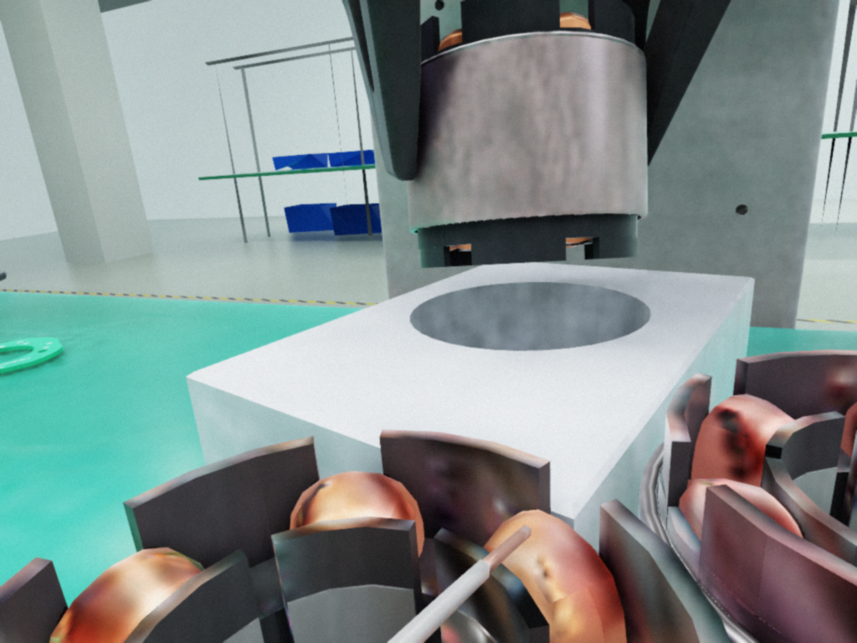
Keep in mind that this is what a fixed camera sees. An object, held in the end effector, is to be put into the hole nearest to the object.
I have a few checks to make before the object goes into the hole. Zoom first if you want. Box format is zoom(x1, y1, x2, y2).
zoom(280, 60, 730, 510)
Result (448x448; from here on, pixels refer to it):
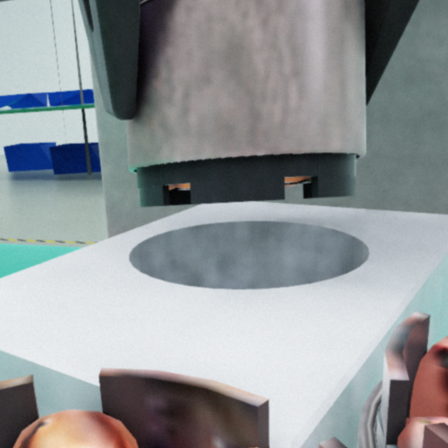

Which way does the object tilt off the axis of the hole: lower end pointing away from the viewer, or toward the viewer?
toward

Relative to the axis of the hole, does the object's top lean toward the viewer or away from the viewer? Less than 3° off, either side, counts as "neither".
away

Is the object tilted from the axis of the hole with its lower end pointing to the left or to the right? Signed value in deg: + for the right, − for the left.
1
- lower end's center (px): (243, 201)
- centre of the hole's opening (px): (244, 248)
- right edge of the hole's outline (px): (366, 245)
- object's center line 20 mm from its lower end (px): (240, 96)
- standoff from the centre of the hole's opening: 9.5 mm
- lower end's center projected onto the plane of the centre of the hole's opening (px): (244, 248)
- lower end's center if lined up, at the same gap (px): (243, 201)
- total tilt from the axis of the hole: 12°
